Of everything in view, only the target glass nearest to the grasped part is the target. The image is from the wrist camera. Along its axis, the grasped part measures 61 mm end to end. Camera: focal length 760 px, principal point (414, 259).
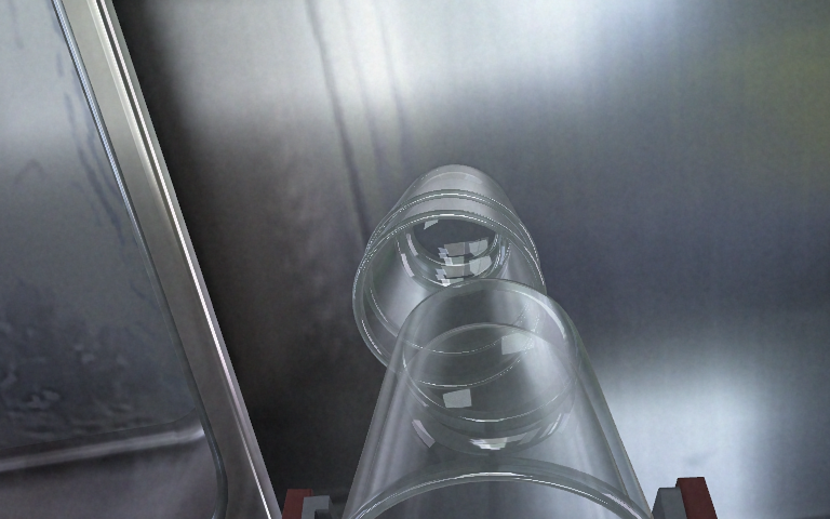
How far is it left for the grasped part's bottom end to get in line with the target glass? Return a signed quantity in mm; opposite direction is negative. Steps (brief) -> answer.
Leading end at (487, 352), target glass at (448, 305)
Gap along the axis ≈ 36.4 mm
Pushed straight in, it lands at (484, 289)
Its miss has a component of 35.7 px right
Scale that way ≈ 3.79 px/mm
Offset = 35.7 / 3.79 = 9.4 mm
=> 9.4
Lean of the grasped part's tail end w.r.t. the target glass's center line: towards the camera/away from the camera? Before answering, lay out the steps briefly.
If it were straight, the grasped part would be seen about 27° from end-on
It's seen about 38° from end-on
Its tail end leans 38 - 27 = 11° away from the camera, so its leading end points towards the camera
=> away
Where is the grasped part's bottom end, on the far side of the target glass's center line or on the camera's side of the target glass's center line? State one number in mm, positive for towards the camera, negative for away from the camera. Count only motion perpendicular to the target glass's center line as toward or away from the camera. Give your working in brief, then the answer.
Leading end at (487, 352), target glass at (448, 305)
Gap along the axis ≈ 36.4 mm
Pushed straight in, it lands at (484, 289)
Its miss has a component of 16.8 px towards the camera
Scale that way ≈ 3.48 px/mm
Offset = 16.8 / 3.48 = 4.8 mm
=> 4.8
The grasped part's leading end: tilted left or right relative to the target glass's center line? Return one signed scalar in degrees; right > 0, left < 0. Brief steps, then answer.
Leading end at (487, 352)
30 mm back along its center line: (490, 452)
If it were straight, that would be at (490, 428)
The difference has a component of 1.4 px right
At about 5.49 px/mm, that's 1.4 / 5.49 = 0.3 mm
Its tail end leans asin(0.3 / 30) = 1° that way, so its leading end points left
=> -1
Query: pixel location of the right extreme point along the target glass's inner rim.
(539, 307)
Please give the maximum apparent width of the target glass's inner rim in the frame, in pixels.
180 px
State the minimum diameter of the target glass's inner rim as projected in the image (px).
164 px
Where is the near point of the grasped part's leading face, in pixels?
(490, 274)
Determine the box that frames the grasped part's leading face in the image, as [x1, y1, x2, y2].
[396, 275, 579, 421]
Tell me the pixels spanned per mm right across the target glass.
3.8
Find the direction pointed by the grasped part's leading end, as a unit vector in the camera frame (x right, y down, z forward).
[0.06, -0.51, 0.86]
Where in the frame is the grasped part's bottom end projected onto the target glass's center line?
(443, 371)
